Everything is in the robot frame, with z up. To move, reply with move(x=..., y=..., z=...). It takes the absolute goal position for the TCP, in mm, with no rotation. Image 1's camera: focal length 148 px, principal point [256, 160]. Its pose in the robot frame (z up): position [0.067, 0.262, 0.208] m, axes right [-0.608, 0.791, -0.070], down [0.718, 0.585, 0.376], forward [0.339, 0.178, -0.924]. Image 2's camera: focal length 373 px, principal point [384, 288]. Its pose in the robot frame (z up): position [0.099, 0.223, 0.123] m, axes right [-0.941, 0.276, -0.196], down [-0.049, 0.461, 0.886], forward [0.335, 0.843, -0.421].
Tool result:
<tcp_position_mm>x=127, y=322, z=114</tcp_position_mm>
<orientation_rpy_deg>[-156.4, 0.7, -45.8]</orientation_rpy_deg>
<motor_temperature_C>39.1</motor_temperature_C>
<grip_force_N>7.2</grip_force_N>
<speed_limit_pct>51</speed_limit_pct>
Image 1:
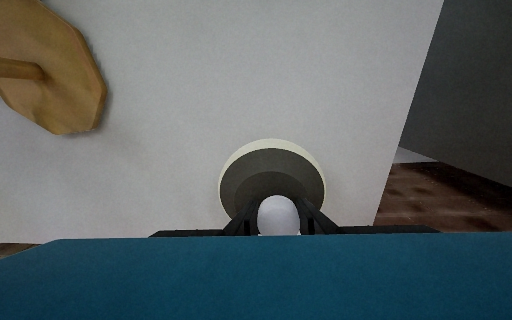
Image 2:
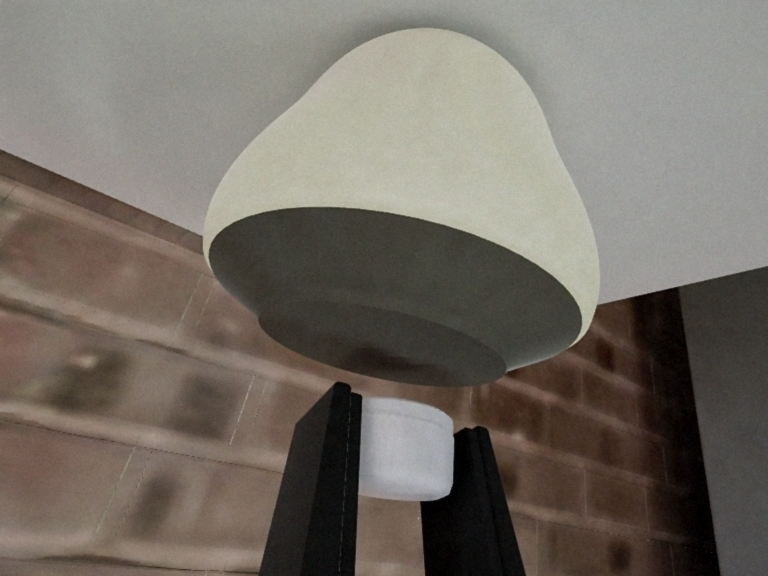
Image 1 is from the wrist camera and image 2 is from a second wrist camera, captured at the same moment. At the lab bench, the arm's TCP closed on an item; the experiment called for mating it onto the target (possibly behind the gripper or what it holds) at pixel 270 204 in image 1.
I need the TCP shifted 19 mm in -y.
move(x=127, y=303, z=114)
